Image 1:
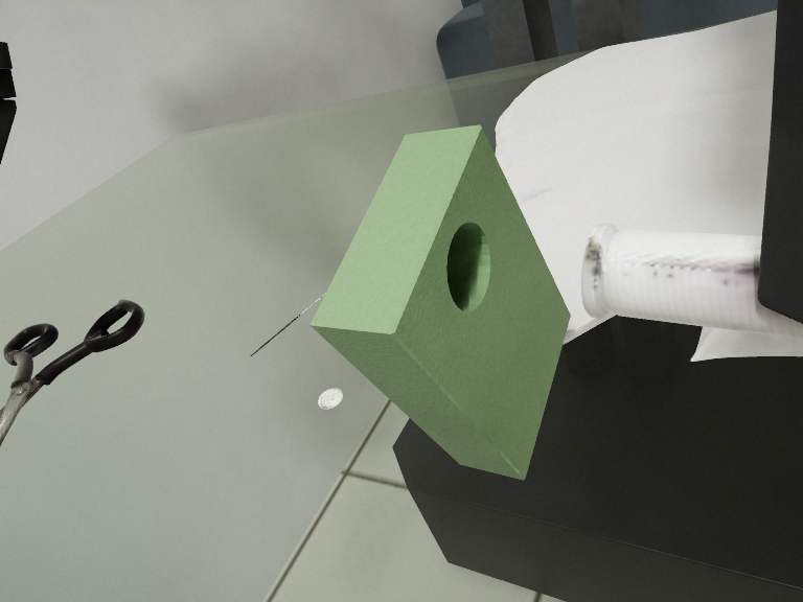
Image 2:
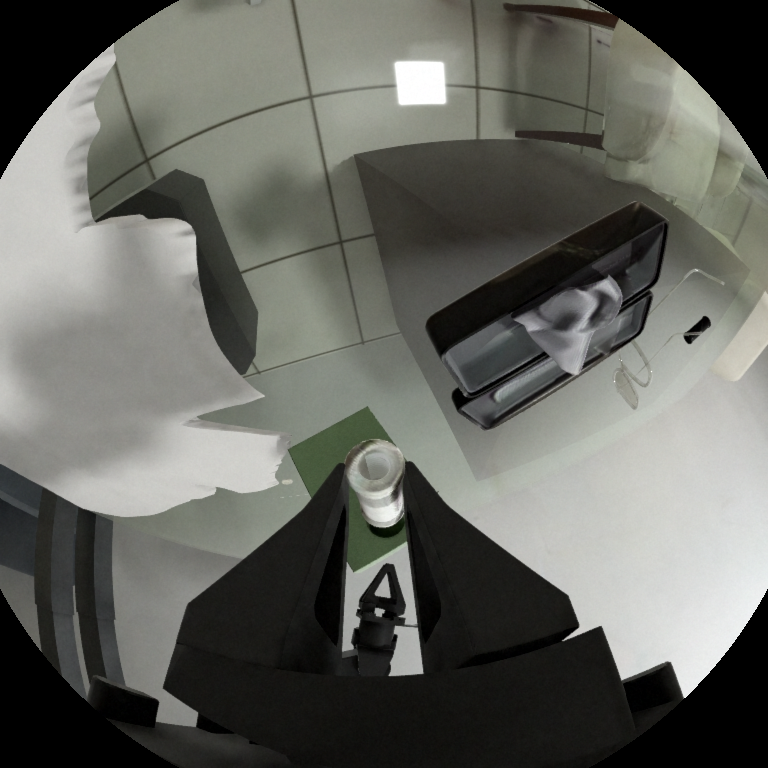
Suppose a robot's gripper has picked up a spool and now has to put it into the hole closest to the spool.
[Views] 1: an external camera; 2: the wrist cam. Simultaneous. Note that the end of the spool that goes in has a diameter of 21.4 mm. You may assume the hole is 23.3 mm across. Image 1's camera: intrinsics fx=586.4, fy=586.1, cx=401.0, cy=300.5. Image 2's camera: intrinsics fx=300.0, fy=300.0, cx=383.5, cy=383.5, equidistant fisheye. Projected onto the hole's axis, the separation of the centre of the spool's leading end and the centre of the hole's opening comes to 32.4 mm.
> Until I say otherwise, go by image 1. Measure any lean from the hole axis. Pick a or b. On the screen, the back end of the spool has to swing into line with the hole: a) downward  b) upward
b
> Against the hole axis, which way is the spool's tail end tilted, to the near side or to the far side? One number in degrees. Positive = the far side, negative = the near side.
2
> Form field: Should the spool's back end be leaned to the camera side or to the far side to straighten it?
The back end should be leaned 2° to the camera side.
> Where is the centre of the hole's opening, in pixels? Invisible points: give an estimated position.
(470, 267)
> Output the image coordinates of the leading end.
(594, 270)
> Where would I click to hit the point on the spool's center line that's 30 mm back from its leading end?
(746, 282)
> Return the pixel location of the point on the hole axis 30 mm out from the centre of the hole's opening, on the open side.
(584, 270)
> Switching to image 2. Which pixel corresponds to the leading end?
(382, 506)
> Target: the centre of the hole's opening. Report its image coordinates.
(385, 518)
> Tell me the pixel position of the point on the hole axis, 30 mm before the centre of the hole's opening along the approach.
(382, 507)
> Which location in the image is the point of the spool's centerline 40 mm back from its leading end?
(375, 476)
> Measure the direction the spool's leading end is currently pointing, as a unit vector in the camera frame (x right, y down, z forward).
[0.07, 0.64, 0.76]
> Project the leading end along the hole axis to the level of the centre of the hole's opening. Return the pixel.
(386, 519)
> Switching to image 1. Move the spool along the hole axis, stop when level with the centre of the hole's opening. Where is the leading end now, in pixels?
(469, 267)
